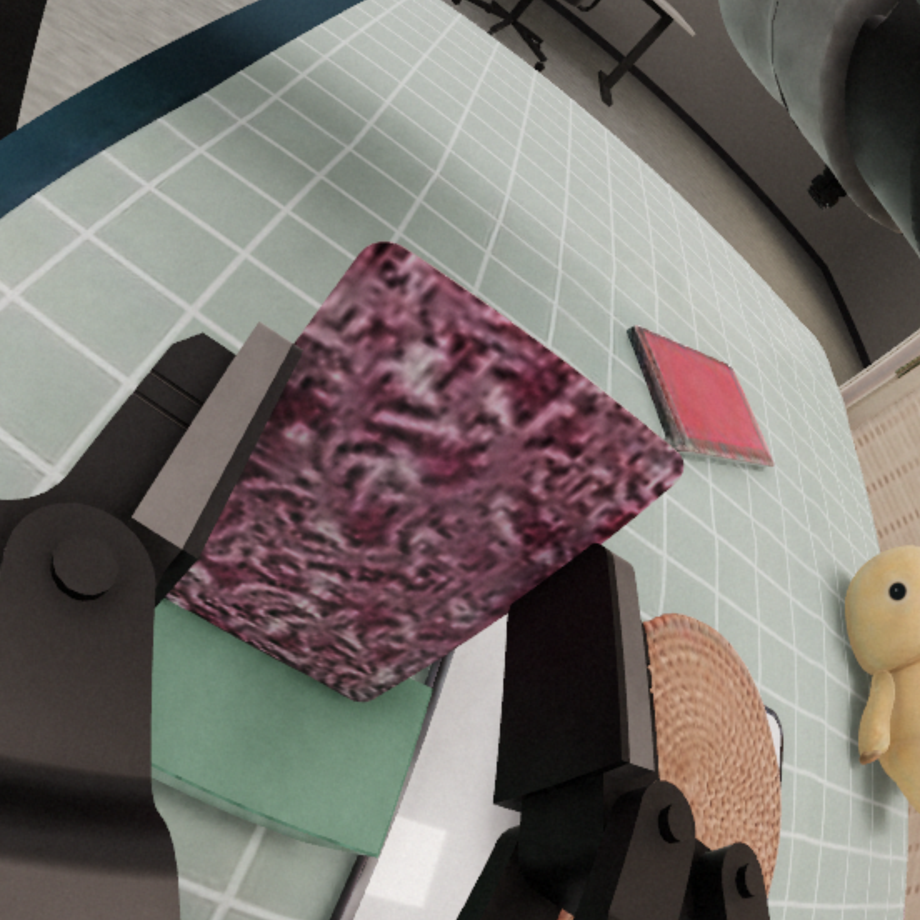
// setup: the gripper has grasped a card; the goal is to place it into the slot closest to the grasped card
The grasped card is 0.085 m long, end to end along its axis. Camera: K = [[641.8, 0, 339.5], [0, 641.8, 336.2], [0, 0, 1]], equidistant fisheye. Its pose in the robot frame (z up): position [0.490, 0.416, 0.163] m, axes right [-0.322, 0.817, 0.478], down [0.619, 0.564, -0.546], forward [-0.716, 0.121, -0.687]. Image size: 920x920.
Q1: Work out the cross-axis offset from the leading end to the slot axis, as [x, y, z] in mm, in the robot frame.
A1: [-2.5, -3.6, 0.0]
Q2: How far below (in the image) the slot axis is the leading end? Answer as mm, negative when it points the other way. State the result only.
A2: 4.4
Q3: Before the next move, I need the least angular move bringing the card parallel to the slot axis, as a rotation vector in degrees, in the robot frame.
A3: [-1, 15, 0]
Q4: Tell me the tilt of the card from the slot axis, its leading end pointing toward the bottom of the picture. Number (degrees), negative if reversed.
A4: 10.0
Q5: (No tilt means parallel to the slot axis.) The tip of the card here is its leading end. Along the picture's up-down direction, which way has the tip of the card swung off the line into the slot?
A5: Downward
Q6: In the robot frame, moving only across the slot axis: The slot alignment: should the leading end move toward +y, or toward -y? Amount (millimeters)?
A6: -y, 3.6 mm
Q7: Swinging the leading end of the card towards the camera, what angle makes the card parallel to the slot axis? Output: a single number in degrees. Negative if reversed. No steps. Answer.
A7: -11.8
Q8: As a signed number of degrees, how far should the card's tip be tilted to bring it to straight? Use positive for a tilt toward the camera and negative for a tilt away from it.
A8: -11.8°
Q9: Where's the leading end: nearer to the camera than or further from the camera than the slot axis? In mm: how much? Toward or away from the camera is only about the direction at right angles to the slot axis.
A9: further, 0.3 mm
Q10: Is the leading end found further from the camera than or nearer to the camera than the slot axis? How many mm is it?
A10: further, 0.3 mm
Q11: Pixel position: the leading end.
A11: [249, 645]
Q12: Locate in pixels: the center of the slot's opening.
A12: [234, 628]
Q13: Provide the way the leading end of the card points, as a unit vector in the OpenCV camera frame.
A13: [-0.54, 0.70, 0.47]
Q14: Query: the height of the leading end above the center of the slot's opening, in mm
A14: 2.2 mm
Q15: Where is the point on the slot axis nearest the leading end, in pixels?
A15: [238, 626]
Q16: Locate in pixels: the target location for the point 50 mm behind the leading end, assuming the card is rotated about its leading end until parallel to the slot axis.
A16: [381, 589]
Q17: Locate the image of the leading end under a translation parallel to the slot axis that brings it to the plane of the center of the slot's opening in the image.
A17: [245, 647]
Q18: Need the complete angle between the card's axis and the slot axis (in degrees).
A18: 15.4°
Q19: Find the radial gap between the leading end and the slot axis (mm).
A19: 4.4 mm
